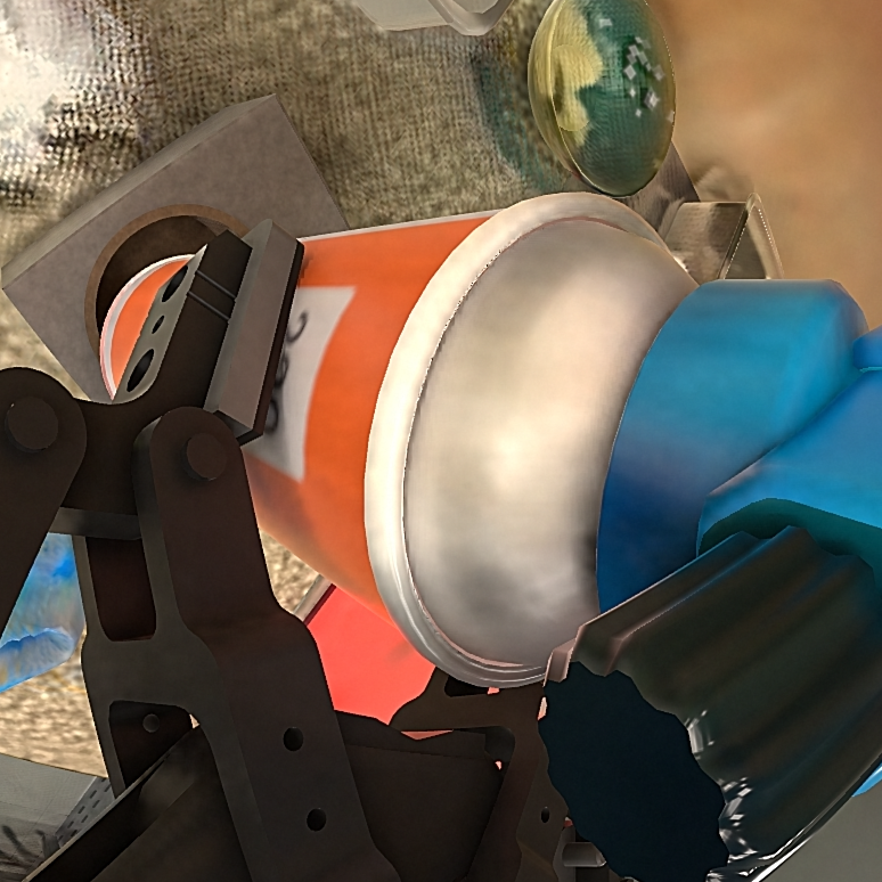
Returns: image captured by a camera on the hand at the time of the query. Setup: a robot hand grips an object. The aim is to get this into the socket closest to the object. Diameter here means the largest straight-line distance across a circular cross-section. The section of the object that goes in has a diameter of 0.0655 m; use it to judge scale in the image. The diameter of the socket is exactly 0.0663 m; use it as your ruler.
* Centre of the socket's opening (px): [185, 307]
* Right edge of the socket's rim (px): [268, 296]
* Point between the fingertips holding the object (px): [394, 366]
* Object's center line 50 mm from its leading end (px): [249, 366]
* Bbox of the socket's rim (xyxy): [95, 215, 267, 394]
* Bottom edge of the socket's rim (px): [191, 393]
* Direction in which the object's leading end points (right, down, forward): [-0.53, -0.03, 0.85]
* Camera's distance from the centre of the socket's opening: 23.1 cm
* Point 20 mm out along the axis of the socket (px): [202, 318]
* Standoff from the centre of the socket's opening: 16 mm
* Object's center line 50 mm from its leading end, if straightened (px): [249, 396]
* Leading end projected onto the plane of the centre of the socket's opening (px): [180, 339]
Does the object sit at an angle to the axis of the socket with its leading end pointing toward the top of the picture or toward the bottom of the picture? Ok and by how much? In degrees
Down, 10 deg
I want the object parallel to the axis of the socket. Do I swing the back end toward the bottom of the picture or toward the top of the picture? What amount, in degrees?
Down, 10 deg
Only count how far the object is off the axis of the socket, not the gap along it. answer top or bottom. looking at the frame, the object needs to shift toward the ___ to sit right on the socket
top
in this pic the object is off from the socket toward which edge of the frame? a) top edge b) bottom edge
b
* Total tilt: 10 deg
